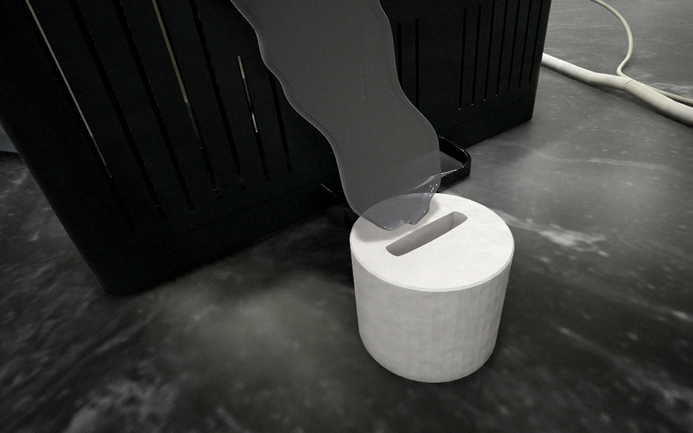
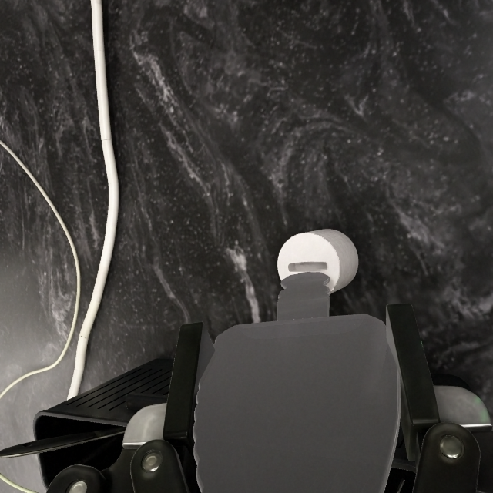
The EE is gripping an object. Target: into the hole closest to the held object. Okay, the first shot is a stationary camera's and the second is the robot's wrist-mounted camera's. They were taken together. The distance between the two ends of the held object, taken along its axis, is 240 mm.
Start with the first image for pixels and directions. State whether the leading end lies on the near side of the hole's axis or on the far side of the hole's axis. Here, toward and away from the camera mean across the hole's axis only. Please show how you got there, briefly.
The first image: leading end at [419, 217], hole at [428, 232]
The second image: leading end at [305, 274], hole at [307, 266]
Let g be the gap along the axis, d the offset away from the first image's camera, and s the offset to the right in the first image
s ≈ -2.5 mm
In the first image it looks 3.8 mm out along the axis: 0.8 g + 0.59 d + 0.01 s = 3.8
In the second image it looks 4.0 mm across the axis (down is positive): 0.52 d - 0.85 s = 4.0
Solving: g = 2.1 mm, d = 3.6 mm
So: Far side

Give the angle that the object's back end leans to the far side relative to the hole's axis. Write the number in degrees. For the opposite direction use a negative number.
-14

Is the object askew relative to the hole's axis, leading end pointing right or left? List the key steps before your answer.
Leading end at [419, 217]
30 mm back along its center line: [376, 130]
If it were straight, that would be at [422, 107]
The difference has a component of 43.6 px left
At about 4.57 px/mm, that's 43.6 / 4.57 = 9.5 mm
Its back end leans asin(9.5 / 30) = 18° that way, so its leading end points right
So: Right
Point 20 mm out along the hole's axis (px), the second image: [293, 271]
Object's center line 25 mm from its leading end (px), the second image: [304, 282]
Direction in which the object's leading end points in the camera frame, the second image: [0.13, -0.12, 0.98]
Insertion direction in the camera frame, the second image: [0.51, -0.10, 0.85]
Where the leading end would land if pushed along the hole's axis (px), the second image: [306, 273]
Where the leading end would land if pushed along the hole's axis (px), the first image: [419, 224]
